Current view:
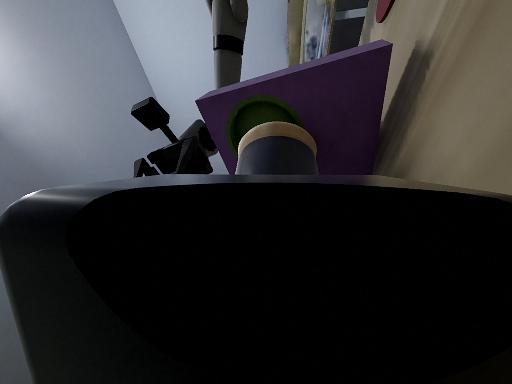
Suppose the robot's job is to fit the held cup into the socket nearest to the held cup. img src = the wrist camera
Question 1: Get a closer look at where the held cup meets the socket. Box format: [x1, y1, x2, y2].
[190, 30, 390, 230]
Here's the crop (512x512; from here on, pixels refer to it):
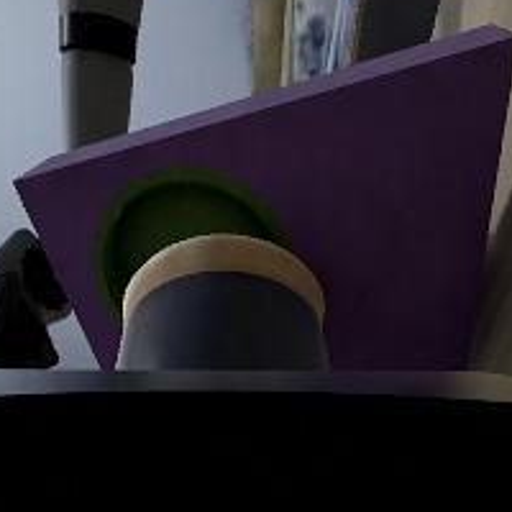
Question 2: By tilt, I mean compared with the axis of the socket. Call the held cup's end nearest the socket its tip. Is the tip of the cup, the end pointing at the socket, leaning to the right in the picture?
No
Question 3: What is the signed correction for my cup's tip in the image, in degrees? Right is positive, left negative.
14°
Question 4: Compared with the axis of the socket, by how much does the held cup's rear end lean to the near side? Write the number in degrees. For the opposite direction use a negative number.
-11
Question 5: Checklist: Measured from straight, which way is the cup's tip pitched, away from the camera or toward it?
The tip is pitched 11° toward the camera.
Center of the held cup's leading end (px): (221, 314)
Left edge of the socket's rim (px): (102, 244)
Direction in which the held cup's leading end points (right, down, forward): [0.08, -0.86, 0.50]
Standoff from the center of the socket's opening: 16.8 mm
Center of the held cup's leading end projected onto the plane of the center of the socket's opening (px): (228, 294)
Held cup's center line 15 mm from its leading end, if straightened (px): (214, 334)
